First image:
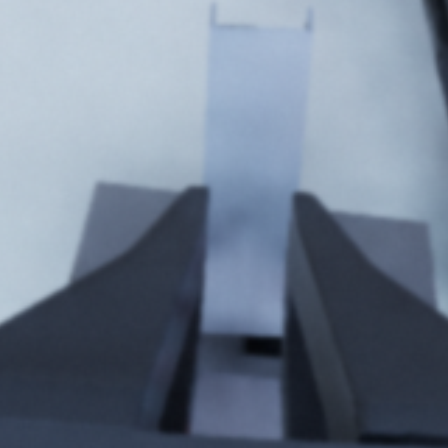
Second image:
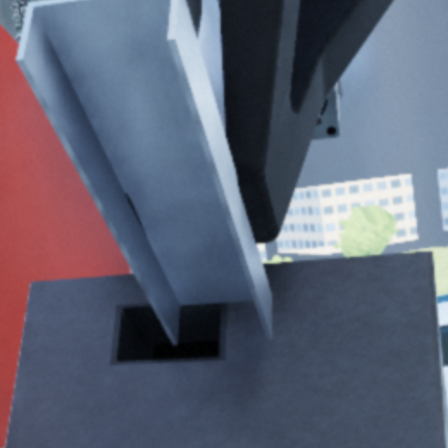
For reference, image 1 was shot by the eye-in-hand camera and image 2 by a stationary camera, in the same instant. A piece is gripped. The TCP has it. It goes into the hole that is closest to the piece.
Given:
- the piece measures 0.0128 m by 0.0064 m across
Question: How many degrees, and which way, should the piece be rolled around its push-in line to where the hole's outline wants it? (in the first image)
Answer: 2° clockwise.
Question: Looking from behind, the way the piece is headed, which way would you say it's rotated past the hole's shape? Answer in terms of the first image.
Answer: Counterclockwise.
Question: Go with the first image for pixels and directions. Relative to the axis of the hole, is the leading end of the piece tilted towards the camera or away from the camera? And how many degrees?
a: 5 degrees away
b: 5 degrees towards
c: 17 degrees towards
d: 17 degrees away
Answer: a
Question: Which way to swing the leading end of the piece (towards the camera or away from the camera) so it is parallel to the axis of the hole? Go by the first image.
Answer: Towards
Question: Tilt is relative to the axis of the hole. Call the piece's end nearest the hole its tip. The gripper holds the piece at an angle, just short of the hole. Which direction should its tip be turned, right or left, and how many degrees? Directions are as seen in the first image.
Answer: Left, 3 degrees
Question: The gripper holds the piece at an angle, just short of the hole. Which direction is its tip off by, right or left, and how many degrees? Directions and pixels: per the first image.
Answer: Right, 3 degrees
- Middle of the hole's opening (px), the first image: [295, 342]
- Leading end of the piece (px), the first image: [241, 319]
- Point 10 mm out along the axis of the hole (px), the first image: [304, 288]
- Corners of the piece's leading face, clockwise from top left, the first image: [198, 303], [285, 308], [285, 337], [196, 332]
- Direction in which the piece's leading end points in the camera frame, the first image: [-0.03, 0.83, 0.56]
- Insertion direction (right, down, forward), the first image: [-0.10, 0.87, 0.49]
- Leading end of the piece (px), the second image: [222, 320]
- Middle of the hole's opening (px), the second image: [168, 331]
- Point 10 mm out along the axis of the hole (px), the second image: [144, 301]
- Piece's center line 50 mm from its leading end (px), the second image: [102, 29]
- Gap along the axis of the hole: 2.9 mm
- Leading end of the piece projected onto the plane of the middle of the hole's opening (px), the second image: [228, 328]
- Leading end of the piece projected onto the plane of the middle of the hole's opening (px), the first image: [239, 335]
